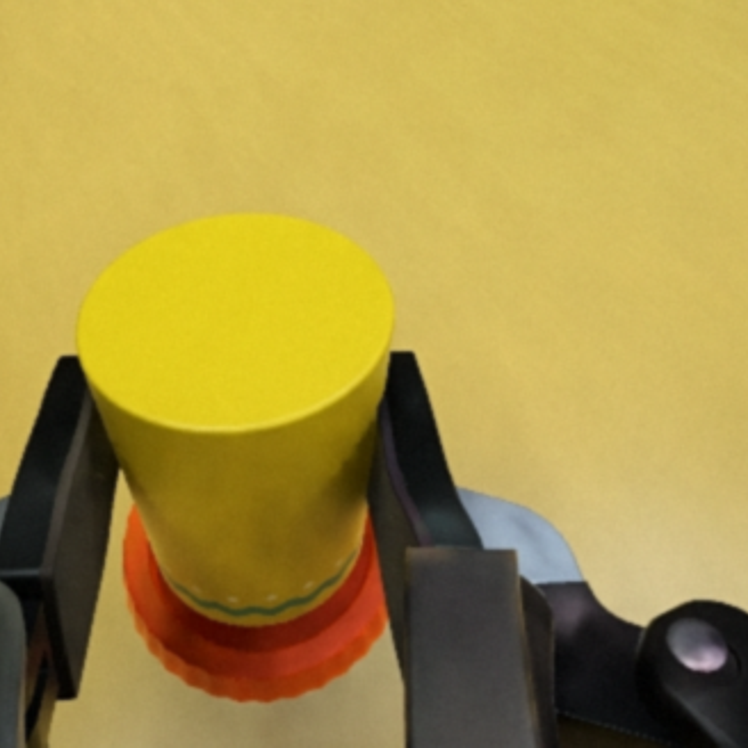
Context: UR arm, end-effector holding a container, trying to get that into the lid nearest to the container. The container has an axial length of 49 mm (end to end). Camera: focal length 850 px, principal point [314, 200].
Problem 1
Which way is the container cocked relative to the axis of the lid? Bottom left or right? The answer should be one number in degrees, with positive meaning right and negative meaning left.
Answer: -1.6
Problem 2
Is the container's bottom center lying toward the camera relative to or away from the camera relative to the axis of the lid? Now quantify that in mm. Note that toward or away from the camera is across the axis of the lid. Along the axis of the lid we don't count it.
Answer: Toward, 3 mm
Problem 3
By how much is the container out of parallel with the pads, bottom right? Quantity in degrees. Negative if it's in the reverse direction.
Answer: 2.8
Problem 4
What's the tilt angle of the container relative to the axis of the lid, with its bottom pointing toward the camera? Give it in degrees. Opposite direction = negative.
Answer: 7.2
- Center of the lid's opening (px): [261, 529]
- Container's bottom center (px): [259, 524]
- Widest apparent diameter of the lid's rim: 230 px
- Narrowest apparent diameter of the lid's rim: 211 px
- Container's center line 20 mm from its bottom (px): [251, 446]
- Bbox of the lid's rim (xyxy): [150, 430, 374, 650]
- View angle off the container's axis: 34.1°
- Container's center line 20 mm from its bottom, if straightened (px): [249, 461]
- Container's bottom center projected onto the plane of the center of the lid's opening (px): [262, 544]
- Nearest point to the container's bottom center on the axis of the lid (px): [258, 510]
